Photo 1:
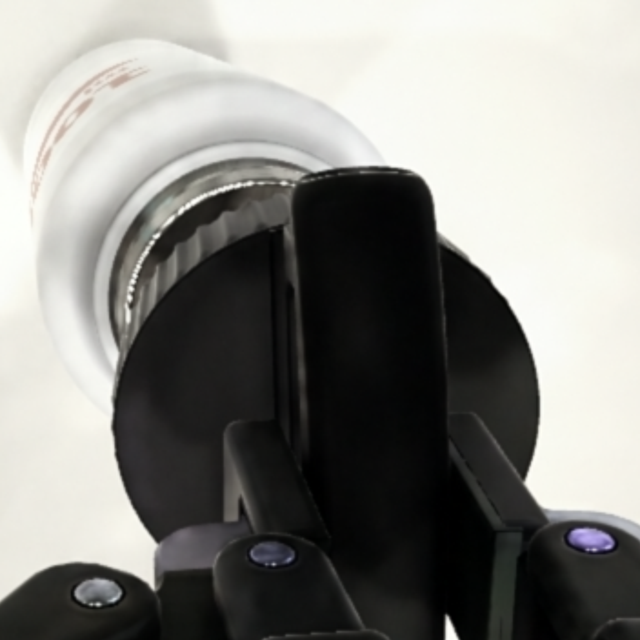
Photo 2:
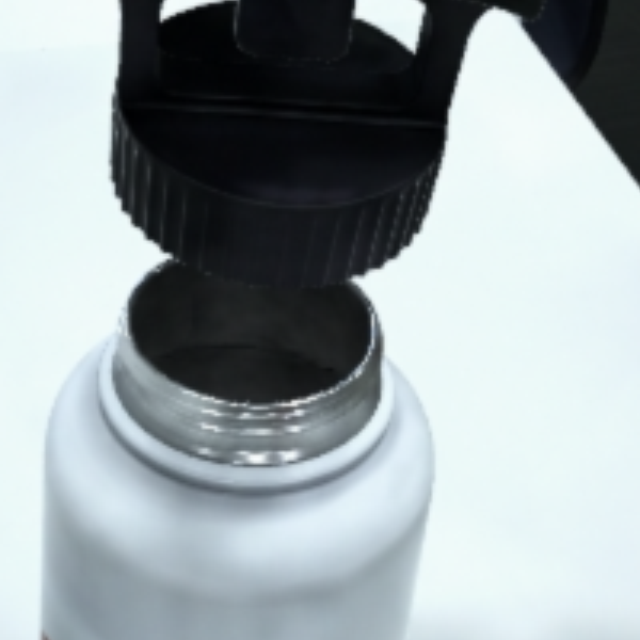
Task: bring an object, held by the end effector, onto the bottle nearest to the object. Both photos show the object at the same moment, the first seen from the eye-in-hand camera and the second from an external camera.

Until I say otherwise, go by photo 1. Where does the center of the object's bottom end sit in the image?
x=308, y=378
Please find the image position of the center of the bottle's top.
x=261, y=315
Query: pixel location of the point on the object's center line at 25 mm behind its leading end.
x=329, y=434
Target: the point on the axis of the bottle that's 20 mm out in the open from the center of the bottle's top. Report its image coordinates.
x=282, y=342
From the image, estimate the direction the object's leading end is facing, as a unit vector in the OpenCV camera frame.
[-0.01, -0.31, 0.95]
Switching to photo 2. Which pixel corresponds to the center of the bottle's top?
x=252, y=319
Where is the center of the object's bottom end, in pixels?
x=270, y=177
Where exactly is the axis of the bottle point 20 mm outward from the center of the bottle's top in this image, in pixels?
x=258, y=247
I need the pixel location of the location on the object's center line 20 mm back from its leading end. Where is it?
x=281, y=104
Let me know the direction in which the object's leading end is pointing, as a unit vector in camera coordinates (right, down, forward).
[-0.13, 0.79, 0.60]
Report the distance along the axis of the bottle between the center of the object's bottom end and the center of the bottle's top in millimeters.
38.2 mm
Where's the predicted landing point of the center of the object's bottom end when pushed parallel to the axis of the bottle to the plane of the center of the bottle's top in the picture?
x=257, y=318
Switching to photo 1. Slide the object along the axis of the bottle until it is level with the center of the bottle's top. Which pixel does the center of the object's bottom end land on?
x=263, y=320
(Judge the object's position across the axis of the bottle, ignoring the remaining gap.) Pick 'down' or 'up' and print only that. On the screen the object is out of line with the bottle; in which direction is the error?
down
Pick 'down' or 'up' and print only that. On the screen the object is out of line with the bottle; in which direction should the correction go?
up
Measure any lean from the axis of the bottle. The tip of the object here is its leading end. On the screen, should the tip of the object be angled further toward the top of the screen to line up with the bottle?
No
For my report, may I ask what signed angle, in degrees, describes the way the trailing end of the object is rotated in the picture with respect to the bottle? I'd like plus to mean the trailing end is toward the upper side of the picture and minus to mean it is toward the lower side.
-3°
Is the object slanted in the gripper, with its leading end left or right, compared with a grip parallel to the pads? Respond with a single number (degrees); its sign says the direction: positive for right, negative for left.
1
